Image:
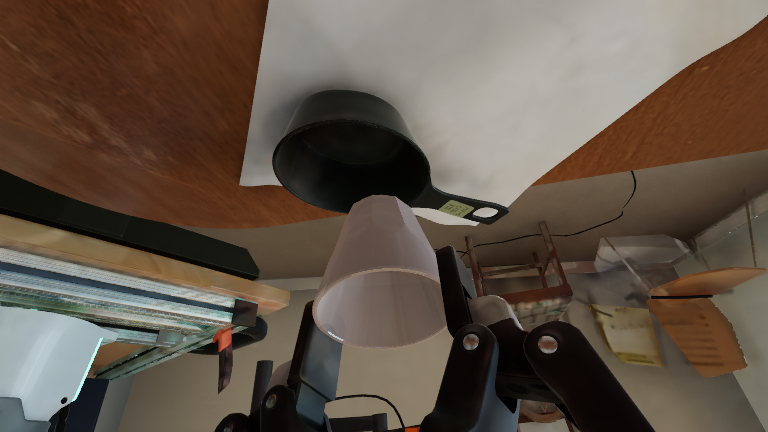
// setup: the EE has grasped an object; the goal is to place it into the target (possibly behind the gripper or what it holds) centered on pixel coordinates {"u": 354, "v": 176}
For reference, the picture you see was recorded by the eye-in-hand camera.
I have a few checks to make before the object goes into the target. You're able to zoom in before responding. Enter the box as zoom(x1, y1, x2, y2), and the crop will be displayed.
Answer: zoom(260, 40, 580, 360)
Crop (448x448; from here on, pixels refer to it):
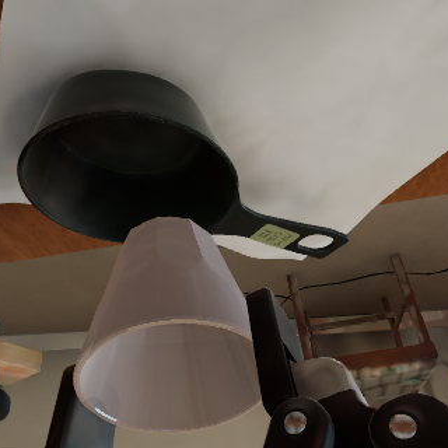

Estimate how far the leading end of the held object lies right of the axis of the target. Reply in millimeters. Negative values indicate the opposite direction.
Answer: 13

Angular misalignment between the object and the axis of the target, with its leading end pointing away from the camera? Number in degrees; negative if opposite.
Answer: 16

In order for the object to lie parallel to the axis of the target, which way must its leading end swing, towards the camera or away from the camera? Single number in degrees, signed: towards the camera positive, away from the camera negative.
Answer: 16
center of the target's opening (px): [132, 190]
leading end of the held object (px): [167, 251]
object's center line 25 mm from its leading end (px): [170, 300]
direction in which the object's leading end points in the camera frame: [-0.05, -0.66, 0.75]
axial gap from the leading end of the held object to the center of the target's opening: 31 mm
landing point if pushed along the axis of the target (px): [164, 187]
